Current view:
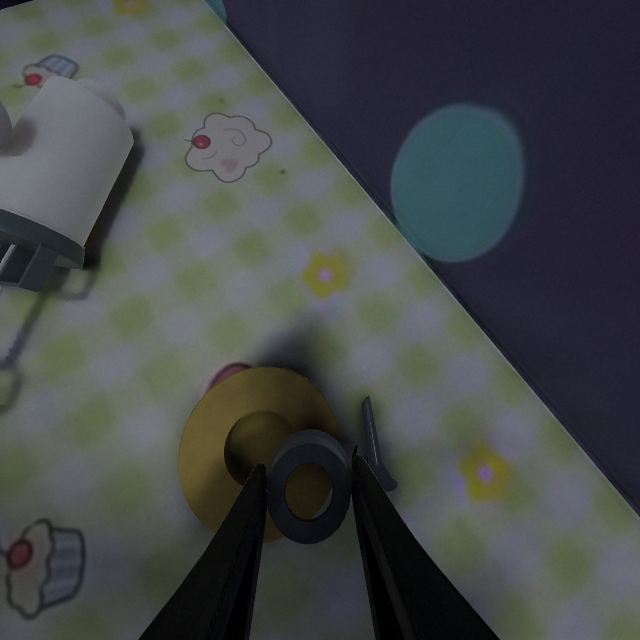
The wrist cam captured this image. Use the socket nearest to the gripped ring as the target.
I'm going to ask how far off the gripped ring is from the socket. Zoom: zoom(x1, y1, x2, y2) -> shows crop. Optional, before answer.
zoom(180, 290, 460, 570)
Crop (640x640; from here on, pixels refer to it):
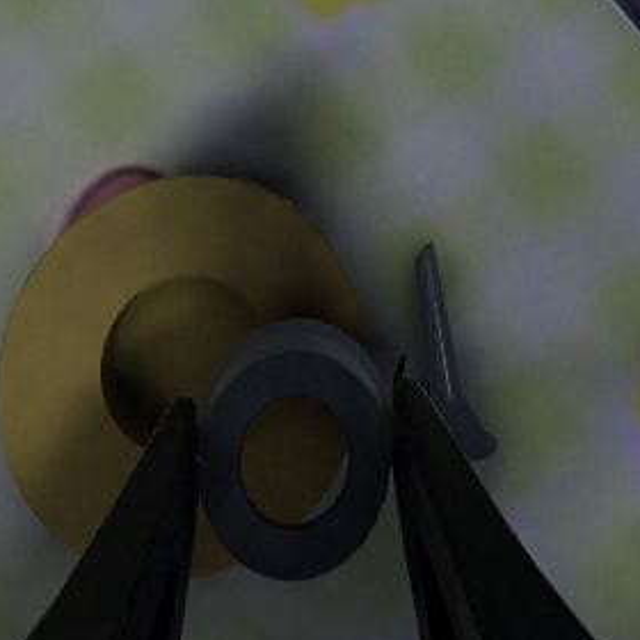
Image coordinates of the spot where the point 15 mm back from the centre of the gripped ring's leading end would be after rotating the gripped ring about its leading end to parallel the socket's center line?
[296, 470]
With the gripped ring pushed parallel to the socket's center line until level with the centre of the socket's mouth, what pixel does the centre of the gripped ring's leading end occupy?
[294, 382]
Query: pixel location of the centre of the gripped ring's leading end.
[295, 425]
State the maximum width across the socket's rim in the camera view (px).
185 px
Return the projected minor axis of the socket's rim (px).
164 px
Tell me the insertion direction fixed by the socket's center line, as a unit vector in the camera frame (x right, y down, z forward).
[-0.06, 0.22, 0.97]
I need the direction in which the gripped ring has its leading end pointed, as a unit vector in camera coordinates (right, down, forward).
[-0.04, 0.32, 0.95]
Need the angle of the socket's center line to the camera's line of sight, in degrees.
20 degrees
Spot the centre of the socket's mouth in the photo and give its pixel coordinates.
[185, 361]
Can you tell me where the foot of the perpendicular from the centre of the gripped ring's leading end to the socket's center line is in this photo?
[161, 400]
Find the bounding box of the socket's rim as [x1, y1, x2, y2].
[100, 274, 267, 455]
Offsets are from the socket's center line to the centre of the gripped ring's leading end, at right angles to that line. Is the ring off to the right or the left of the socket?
It's off to the right.
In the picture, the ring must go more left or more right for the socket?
More left
